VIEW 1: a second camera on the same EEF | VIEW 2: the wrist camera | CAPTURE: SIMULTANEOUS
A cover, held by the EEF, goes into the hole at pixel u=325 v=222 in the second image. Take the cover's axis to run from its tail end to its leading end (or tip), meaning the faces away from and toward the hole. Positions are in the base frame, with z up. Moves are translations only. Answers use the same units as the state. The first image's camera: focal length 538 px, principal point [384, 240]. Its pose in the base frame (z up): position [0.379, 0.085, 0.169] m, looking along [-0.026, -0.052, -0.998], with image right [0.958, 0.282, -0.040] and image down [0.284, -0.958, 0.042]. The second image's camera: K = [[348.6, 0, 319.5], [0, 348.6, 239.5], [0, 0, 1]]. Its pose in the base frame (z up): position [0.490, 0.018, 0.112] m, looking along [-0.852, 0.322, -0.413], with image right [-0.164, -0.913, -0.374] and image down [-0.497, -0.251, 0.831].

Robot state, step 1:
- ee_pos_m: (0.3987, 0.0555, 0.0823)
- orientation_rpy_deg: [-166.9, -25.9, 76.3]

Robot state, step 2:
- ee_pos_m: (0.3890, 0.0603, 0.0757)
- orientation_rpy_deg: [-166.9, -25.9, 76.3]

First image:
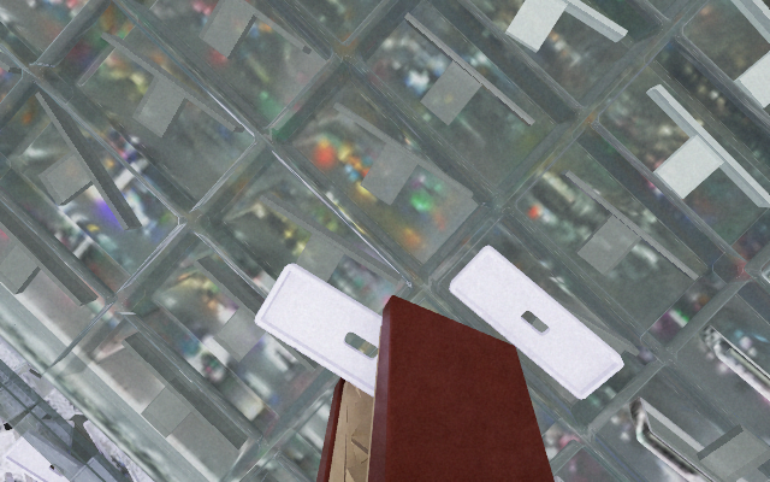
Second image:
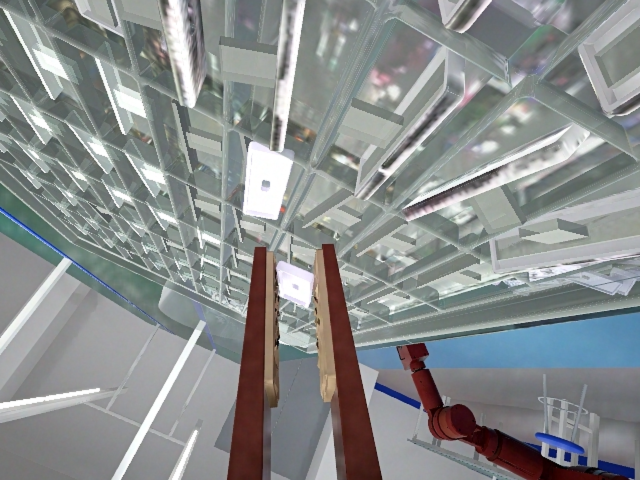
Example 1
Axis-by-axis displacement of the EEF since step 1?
(-0.0097, 0.0048, -0.0066)
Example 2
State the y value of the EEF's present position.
0.0603
